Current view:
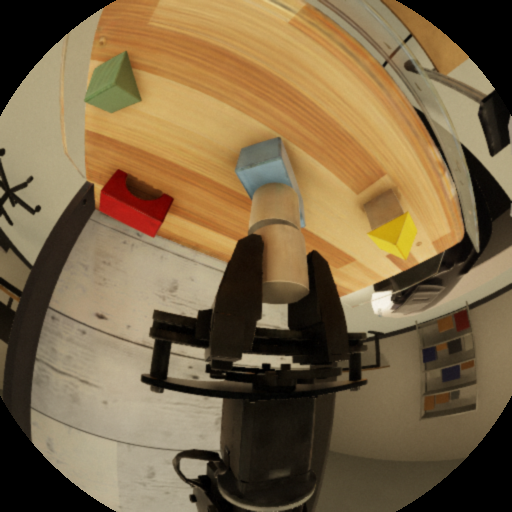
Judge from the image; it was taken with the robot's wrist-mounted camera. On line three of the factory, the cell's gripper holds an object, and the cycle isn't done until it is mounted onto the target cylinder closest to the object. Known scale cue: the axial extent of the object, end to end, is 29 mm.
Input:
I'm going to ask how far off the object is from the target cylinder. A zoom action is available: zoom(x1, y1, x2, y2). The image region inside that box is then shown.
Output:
zoom(230, 190, 370, 330)
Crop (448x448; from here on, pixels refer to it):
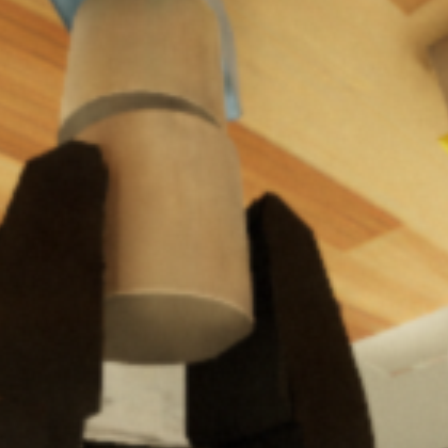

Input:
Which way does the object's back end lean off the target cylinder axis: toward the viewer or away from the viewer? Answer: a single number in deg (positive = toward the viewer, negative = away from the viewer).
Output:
0
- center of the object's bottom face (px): (152, 164)
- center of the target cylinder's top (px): (142, 150)
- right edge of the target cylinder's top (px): (228, 153)
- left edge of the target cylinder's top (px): (55, 147)
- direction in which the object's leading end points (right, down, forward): [0.05, -0.85, 0.53]
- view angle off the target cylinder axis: 52 degrees
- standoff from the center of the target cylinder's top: 3 mm
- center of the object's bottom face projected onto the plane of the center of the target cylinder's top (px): (152, 149)
